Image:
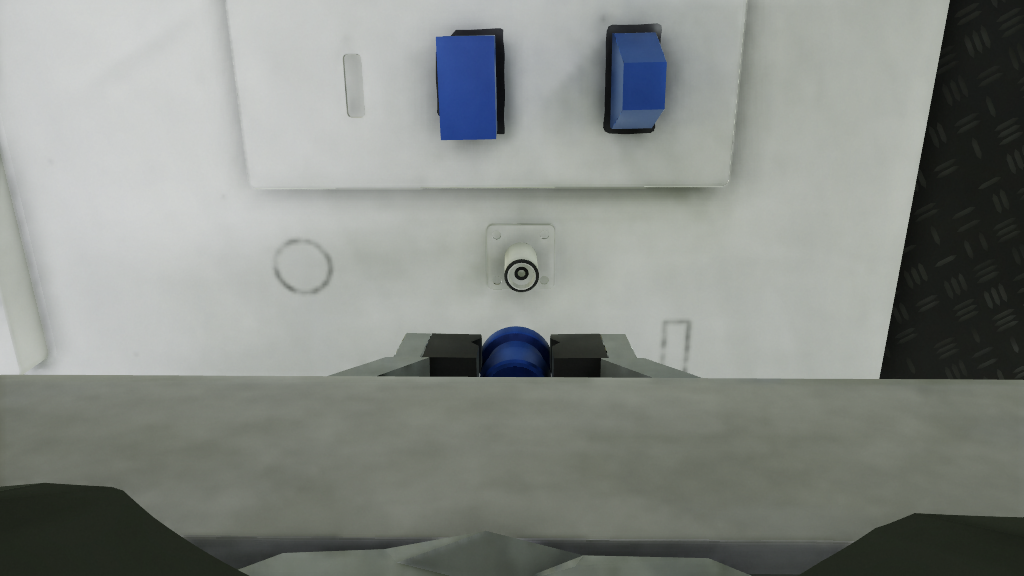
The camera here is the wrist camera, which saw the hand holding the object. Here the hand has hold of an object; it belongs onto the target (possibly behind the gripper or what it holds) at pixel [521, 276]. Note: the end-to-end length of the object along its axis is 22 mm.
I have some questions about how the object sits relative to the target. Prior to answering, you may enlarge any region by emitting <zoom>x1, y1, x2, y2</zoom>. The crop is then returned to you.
<zoom>430, 210, 630, 410</zoom>
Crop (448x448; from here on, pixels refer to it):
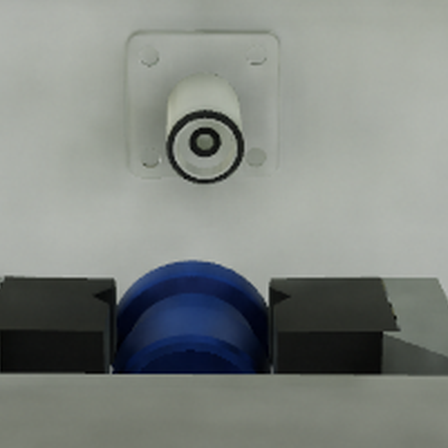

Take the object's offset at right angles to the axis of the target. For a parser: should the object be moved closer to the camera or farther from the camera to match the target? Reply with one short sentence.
It should be moved closer to the camera.

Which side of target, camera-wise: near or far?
Far.

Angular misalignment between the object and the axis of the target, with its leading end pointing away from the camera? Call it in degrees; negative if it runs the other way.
0
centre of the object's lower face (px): (192, 333)
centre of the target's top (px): (205, 148)
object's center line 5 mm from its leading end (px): (192, 358)
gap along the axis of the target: 32.6 mm
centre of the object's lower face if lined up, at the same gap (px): (212, 266)
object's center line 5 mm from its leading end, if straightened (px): (193, 358)
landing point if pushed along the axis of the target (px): (189, 205)
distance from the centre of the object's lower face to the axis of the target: 6.7 mm
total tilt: 1°
